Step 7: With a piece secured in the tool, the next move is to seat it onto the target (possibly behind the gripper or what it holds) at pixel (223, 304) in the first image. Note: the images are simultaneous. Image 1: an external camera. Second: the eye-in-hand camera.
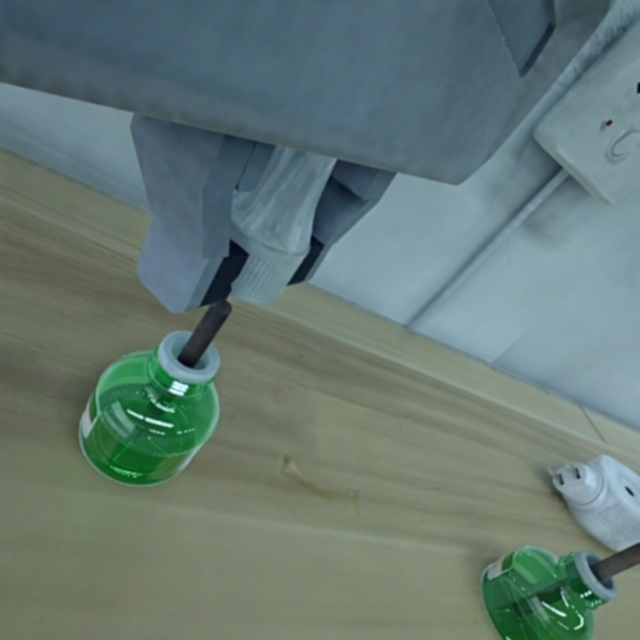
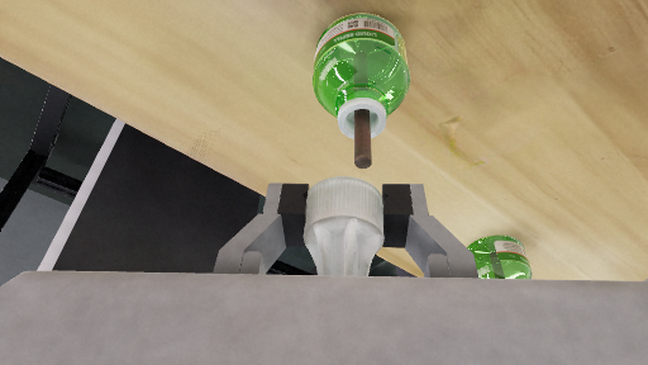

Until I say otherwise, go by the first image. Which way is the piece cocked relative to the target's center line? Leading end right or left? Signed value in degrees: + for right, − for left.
1
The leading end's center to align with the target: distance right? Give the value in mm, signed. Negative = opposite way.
2.2
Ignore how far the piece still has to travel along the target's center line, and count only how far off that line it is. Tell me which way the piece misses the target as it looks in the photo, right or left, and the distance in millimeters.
Left, 2.2 millimeters
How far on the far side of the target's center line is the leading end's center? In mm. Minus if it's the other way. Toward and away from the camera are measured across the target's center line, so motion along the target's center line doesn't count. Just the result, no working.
-7.2
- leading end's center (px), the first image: x=236, y=269
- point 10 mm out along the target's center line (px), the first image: x=237, y=282
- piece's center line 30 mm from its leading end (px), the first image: x=291, y=180
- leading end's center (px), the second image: x=343, y=201
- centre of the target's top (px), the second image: x=363, y=163
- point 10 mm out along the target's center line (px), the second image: x=363, y=182
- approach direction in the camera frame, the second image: [0.04, -0.75, 0.66]
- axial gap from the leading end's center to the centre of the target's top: 18.0 mm
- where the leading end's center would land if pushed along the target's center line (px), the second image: x=344, y=166
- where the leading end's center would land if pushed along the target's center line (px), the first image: x=209, y=312
